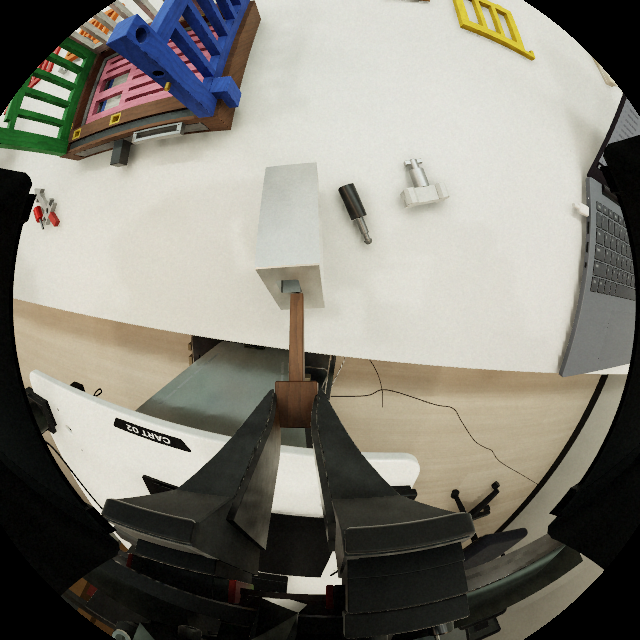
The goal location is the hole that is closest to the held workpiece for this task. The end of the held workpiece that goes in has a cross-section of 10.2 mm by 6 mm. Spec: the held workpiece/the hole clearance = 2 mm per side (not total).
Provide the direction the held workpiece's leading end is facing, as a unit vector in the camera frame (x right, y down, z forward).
[-0.02, -0.96, 0.27]

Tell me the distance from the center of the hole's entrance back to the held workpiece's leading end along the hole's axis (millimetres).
0.9 mm

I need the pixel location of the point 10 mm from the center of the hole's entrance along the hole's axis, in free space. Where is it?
[288, 307]

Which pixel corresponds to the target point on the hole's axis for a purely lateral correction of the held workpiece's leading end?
[289, 288]

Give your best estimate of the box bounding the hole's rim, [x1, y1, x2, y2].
[274, 279, 302, 292]

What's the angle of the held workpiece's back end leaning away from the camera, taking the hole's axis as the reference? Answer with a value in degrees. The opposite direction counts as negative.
0

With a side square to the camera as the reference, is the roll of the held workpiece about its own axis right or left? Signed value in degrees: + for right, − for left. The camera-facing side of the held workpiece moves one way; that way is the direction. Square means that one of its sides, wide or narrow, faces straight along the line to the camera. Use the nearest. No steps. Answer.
-6

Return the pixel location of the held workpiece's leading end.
[297, 294]

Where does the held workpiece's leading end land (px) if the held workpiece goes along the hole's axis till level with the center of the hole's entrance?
[297, 293]

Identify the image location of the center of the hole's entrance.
[289, 286]

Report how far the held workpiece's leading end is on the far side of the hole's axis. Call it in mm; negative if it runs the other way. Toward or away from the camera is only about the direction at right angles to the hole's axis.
7.9

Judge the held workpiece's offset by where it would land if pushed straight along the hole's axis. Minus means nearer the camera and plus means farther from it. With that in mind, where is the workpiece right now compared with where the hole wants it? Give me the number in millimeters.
+7.9 mm

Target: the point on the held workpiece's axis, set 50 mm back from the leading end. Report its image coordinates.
[297, 404]
